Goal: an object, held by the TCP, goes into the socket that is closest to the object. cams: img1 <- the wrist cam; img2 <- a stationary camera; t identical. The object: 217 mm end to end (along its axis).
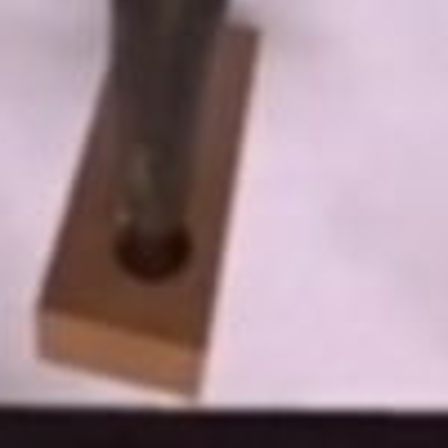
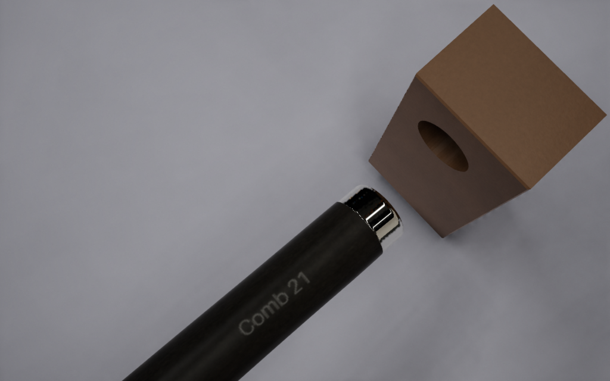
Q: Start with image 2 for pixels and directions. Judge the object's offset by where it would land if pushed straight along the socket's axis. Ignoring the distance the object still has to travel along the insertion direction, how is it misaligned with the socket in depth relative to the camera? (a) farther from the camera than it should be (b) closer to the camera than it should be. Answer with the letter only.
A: b

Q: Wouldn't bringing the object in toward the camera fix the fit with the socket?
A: No

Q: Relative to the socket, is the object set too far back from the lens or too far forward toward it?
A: Too far forward toward the lens, 3.1 mm.

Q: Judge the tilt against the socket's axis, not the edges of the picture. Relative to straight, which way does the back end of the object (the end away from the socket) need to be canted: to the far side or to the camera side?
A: Far side

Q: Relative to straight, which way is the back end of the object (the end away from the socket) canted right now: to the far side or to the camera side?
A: Camera side

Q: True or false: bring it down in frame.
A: False

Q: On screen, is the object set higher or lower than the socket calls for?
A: lower

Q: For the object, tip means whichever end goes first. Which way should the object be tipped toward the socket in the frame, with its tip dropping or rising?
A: rising
